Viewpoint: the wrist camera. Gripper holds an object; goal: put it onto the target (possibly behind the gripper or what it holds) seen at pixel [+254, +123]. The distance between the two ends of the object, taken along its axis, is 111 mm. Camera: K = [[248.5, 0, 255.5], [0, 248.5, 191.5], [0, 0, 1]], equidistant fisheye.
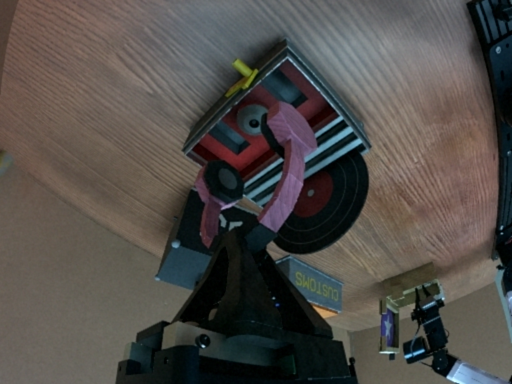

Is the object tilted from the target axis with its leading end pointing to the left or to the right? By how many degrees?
0 deg
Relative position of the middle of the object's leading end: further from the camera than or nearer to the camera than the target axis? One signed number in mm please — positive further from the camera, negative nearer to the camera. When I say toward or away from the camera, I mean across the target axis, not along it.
+4
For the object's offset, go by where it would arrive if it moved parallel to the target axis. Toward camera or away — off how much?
4 mm away from the camera.
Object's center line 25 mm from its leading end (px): (250, 162)
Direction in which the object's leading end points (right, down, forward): [0.08, -0.73, 0.68]
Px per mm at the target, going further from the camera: 0.8
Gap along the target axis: 32 mm
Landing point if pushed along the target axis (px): (255, 127)
